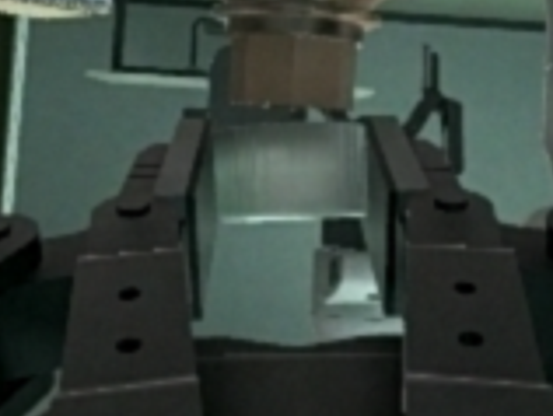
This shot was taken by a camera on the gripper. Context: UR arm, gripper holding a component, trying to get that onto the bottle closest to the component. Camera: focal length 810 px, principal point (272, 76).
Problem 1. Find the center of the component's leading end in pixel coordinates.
(289, 130)
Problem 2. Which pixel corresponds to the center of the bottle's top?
(290, 107)
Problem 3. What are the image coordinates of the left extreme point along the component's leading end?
(213, 134)
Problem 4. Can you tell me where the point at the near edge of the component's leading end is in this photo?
(288, 121)
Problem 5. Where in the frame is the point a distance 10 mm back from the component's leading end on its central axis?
(291, 184)
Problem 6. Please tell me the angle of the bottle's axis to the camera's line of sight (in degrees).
89
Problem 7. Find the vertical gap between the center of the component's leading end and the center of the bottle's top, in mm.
4
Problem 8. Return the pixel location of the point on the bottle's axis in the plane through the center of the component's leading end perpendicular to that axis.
(289, 130)
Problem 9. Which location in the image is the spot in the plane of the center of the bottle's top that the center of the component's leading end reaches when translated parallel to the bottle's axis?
(290, 107)
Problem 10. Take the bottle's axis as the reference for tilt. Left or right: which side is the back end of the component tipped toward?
Right
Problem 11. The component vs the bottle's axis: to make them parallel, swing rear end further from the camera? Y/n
Yes
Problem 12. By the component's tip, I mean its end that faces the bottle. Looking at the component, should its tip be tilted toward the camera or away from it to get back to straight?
toward
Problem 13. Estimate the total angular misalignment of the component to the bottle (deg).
9
